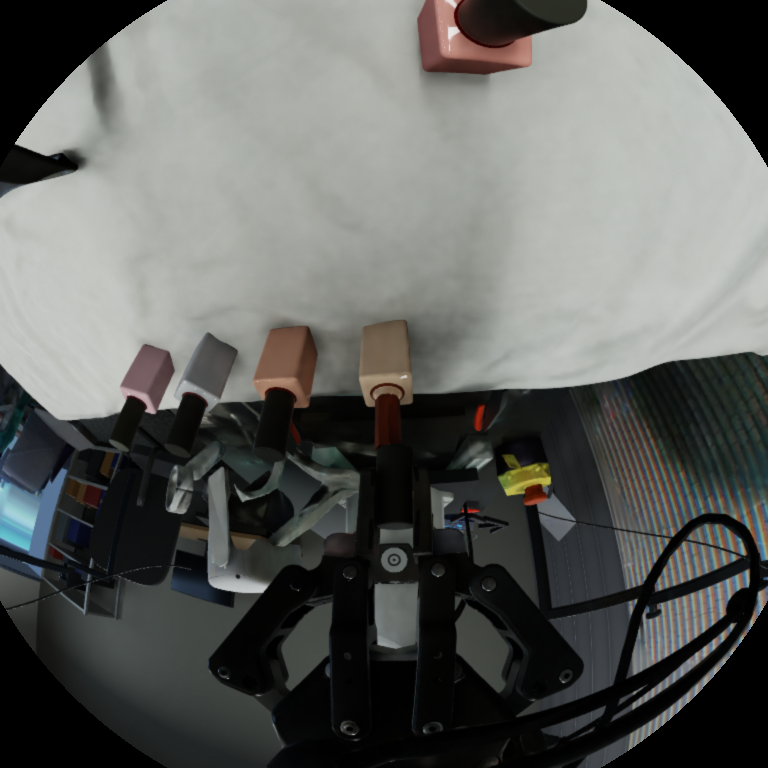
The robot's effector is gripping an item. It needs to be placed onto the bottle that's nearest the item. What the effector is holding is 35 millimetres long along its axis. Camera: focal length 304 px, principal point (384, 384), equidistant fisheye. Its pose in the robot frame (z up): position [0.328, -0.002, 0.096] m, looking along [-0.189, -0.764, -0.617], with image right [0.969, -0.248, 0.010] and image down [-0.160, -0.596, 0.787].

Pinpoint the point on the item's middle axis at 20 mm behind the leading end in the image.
(395, 493)
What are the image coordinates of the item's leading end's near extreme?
(395, 443)
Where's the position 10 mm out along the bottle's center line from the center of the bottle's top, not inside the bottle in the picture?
(388, 469)
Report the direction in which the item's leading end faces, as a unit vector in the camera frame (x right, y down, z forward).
[0.01, -0.79, 0.61]
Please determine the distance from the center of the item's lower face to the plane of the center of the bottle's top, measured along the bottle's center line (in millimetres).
2.5
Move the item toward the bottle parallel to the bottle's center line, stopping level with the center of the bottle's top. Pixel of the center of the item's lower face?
(395, 446)
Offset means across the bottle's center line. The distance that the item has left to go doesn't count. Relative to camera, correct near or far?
Far
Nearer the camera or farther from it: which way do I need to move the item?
Farther from it.
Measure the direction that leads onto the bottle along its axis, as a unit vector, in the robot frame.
[0.00, 0.00, -1.00]
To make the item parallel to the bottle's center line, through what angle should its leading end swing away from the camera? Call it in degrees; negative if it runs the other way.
+1
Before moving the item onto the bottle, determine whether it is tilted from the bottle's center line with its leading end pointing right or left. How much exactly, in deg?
1° right
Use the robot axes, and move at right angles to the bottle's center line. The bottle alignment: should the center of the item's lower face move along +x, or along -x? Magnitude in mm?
3.7 mm -x
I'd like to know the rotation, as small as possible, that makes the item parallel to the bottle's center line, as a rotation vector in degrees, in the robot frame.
[0, 1, 0]
